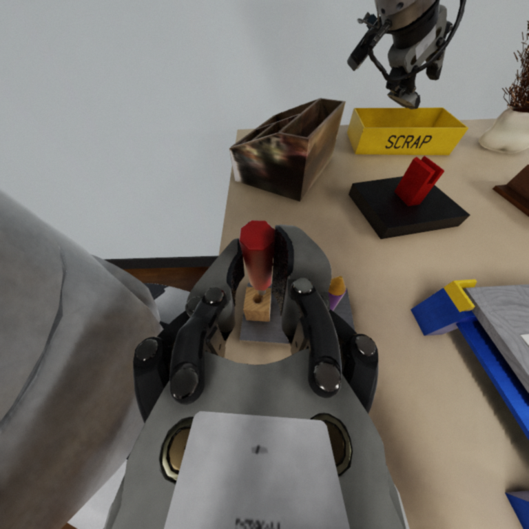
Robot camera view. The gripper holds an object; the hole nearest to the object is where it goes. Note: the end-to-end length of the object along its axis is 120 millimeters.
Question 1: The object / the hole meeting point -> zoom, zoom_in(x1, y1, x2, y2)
zoom_in(220, 240, 320, 340)
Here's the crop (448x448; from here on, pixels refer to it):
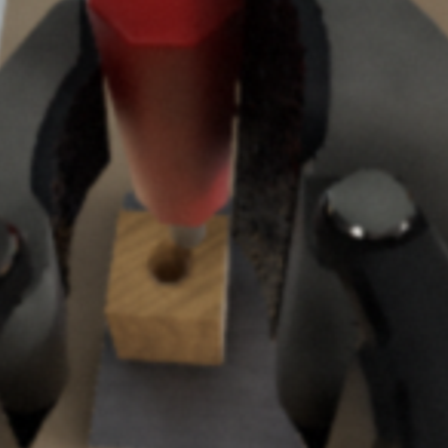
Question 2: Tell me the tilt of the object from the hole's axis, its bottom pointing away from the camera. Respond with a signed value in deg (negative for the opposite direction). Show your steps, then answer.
If it were straight, the object would be seen about 27° from end-on
It's seen about 14° from end-on
Its upper end leans 27 - 14 = 13° closer to the camera, so its bottom points farther from the camera
=> +13
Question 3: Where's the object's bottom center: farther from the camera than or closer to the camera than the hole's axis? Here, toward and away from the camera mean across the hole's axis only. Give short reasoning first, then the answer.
Bottom at [187, 231], hole at [168, 262]
Gap along the axis ≈ 22.2 mm
Pushed straight in, it lands at [190, 271]
Its miss has a component of 11.1 px closer to the camera
Scale that way ≈ 3.49 px/mm
Offset = 11.1 / 3.49 = 3.2 mm
=> closer
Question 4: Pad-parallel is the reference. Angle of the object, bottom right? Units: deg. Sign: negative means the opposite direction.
+1
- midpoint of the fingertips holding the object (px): [170, 7]
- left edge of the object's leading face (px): [169, 233]
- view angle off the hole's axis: 26°
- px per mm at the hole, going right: 3.8
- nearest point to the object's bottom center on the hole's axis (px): [163, 222]
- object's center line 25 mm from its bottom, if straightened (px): [182, 178]
